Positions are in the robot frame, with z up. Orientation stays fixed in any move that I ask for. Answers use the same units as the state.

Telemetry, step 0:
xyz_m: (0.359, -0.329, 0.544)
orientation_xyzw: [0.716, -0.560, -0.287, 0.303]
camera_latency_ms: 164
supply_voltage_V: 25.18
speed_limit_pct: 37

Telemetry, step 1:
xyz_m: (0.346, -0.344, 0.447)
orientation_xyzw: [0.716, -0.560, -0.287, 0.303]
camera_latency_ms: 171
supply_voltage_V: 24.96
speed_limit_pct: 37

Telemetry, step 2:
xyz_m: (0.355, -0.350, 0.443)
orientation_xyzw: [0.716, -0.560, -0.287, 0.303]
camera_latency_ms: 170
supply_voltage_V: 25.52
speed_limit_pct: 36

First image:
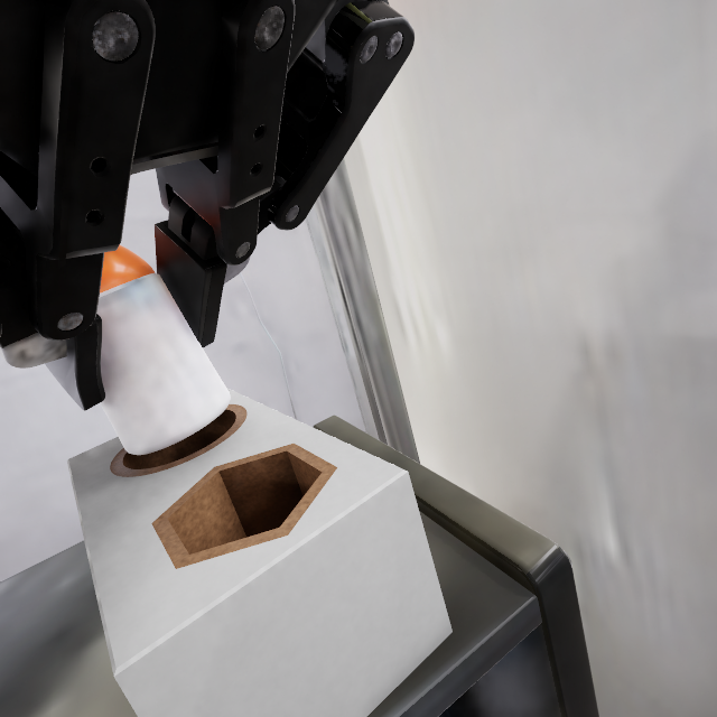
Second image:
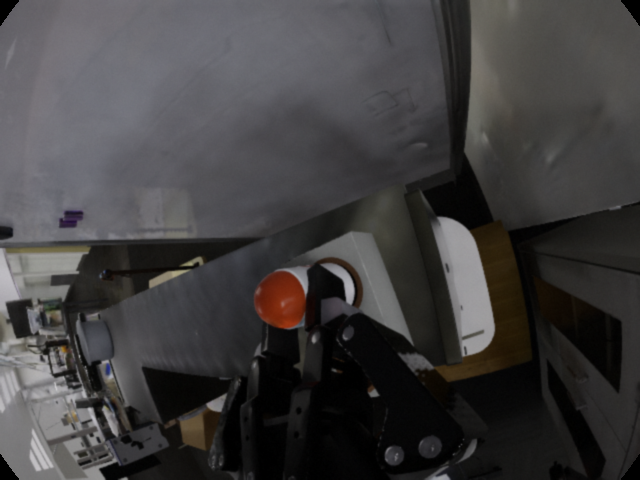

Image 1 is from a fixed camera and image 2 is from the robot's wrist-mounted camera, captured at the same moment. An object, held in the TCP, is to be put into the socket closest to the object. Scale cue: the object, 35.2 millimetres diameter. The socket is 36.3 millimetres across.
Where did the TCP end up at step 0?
(0.359, -0.329, 0.544)
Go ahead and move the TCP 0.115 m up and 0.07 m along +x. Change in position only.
(0.070, 0.000, 0.115)
